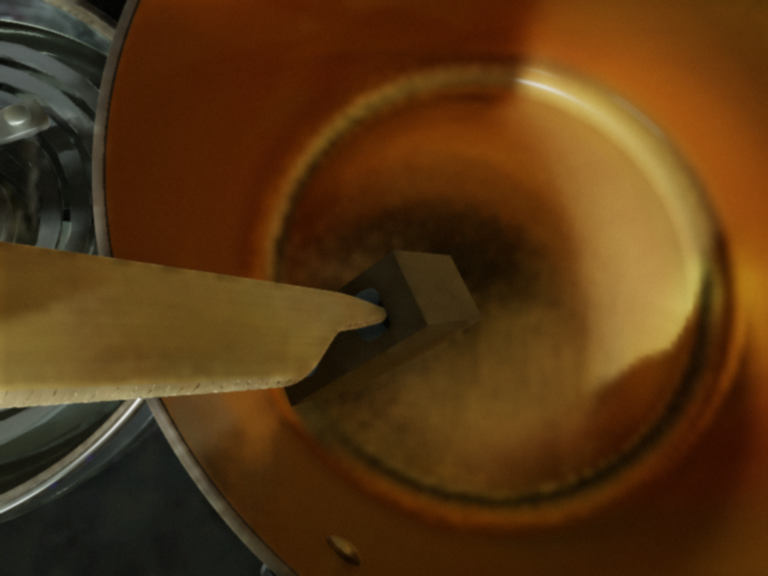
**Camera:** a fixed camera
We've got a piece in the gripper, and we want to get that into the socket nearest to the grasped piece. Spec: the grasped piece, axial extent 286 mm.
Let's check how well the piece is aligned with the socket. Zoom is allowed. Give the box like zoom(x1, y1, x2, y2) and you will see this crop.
zoom(290, 250, 450, 410)
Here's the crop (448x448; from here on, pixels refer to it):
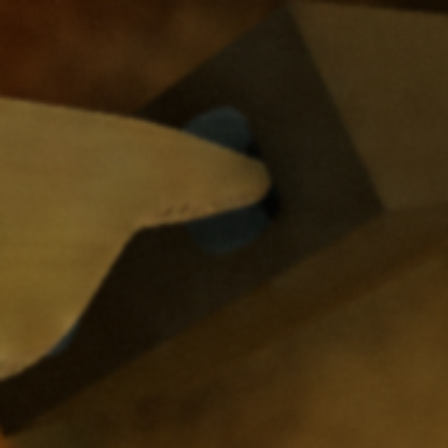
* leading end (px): (252, 185)

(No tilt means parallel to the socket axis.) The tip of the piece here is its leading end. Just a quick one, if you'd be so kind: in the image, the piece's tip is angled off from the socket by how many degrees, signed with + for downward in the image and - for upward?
+5°

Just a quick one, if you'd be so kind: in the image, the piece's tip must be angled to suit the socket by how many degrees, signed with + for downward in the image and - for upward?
-5°

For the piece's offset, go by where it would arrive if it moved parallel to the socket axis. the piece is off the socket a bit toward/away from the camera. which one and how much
toward, 5 mm
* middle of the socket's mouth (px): (219, 180)

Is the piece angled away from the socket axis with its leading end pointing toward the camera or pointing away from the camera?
away

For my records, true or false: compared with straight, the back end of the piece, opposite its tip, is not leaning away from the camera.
True
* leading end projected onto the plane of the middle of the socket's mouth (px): (260, 184)
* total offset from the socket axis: 5 mm
